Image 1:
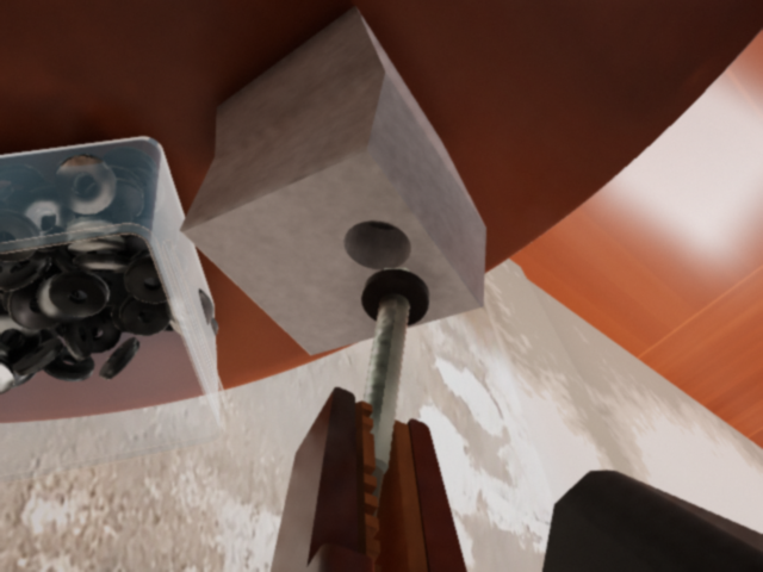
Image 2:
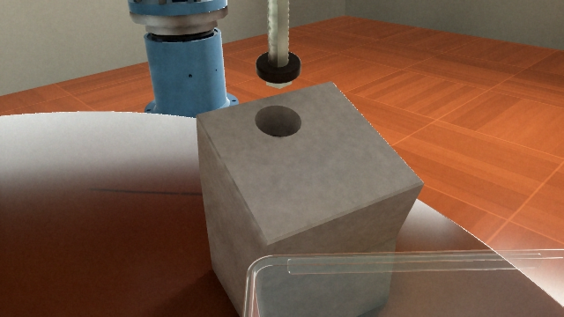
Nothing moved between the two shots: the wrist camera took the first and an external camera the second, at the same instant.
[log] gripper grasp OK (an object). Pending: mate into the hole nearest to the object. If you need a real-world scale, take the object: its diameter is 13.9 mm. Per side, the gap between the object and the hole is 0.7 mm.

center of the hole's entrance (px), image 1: (377, 246)
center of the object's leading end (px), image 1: (398, 281)
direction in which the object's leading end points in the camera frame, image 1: [0.12, -0.67, 0.73]
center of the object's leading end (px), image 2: (278, 80)
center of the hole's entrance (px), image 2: (278, 120)
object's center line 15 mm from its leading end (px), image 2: (278, 37)
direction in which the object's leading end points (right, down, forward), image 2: [0.00, 0.70, 0.72]
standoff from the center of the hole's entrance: 11.5 mm
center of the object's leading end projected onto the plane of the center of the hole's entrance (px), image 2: (275, 108)
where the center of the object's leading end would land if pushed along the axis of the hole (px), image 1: (403, 243)
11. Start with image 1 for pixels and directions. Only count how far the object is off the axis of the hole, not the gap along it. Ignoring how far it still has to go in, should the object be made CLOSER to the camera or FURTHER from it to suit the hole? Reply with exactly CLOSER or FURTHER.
FURTHER
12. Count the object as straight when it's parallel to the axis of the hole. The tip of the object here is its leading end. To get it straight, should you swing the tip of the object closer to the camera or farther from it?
closer
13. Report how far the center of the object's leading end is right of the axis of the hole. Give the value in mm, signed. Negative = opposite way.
5.8
